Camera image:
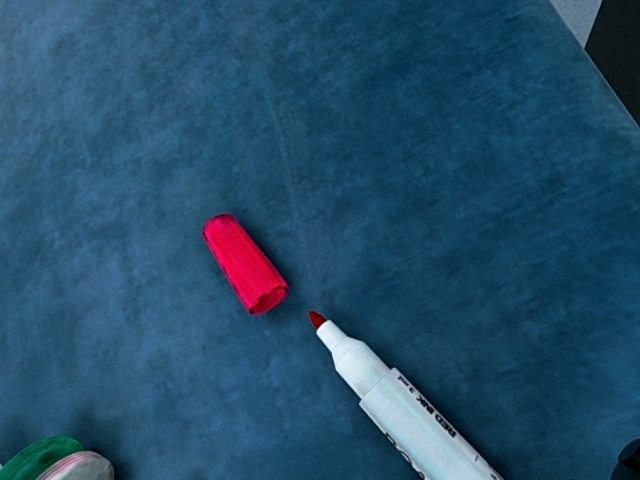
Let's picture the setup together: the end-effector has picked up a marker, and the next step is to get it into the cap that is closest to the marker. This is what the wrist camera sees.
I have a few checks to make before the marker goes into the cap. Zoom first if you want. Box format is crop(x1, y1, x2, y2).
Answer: crop(210, 260, 380, 430)
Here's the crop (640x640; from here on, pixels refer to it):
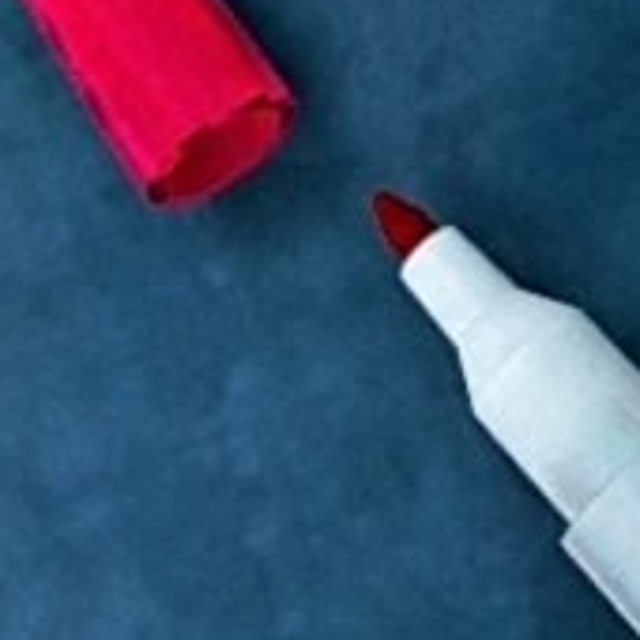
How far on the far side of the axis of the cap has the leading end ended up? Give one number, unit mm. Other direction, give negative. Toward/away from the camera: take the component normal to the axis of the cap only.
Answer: -4.2
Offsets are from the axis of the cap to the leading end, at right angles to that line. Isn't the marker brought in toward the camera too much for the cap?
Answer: Yes
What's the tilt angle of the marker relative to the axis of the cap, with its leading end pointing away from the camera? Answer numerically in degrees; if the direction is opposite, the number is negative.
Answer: 2.8
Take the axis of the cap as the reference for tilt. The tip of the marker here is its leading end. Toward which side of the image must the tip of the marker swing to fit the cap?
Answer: Right
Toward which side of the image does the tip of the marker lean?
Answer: Left
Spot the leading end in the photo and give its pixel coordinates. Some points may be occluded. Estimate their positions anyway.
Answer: x=376, y=195
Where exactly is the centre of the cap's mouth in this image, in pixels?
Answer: x=224, y=152
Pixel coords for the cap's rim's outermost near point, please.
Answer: x=207, y=132
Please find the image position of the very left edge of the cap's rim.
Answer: x=168, y=192
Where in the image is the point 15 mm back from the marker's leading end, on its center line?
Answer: x=488, y=318
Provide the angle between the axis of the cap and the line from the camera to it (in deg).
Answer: 68.8
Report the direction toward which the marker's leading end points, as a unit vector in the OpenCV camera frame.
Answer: [-0.65, -0.62, 0.43]
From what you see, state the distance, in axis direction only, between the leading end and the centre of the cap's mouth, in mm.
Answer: 13.7
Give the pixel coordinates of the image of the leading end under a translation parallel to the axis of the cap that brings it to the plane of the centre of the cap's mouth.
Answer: x=292, y=82
